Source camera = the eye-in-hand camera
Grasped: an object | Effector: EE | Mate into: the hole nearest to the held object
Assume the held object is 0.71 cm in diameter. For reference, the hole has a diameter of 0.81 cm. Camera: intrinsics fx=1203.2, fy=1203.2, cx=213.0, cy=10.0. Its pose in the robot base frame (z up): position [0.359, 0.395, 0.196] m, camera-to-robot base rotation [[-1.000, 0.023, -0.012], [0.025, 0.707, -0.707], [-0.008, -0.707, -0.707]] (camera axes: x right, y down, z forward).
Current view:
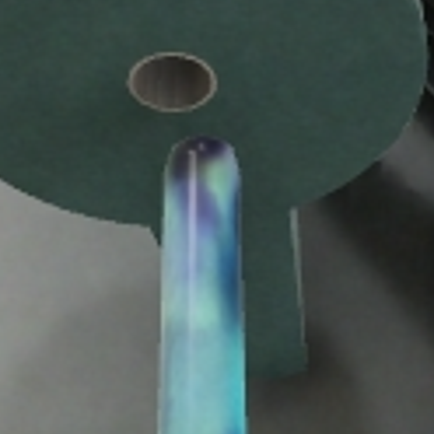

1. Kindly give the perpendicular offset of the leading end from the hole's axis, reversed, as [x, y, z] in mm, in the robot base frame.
[3.1, -0.1, -0.3]

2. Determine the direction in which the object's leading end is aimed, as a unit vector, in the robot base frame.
[-0.02, -0.99, 0.11]

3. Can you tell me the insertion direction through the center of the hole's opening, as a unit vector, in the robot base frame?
[-0.03, -1.00, 0.00]

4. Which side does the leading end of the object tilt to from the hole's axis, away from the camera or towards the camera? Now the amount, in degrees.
6 deg towards

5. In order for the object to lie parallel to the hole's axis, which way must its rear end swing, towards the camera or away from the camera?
Towards

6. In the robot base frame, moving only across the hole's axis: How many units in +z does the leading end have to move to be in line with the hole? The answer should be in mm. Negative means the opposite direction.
-0.3

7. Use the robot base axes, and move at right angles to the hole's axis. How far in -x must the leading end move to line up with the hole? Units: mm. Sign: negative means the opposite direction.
-3.1

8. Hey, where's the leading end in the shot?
[201, 150]

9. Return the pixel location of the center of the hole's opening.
[172, 82]

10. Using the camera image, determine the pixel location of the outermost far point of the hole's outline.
[172, 109]

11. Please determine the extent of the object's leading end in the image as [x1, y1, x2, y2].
[166, 131, 237, 169]

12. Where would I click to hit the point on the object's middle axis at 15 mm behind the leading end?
[201, 293]

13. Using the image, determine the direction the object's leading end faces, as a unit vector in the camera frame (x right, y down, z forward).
[-0.01, -0.78, 0.63]

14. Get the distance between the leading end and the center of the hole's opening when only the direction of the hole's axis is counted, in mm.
9.1

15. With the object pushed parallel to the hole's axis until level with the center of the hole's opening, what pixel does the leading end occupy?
[202, 80]
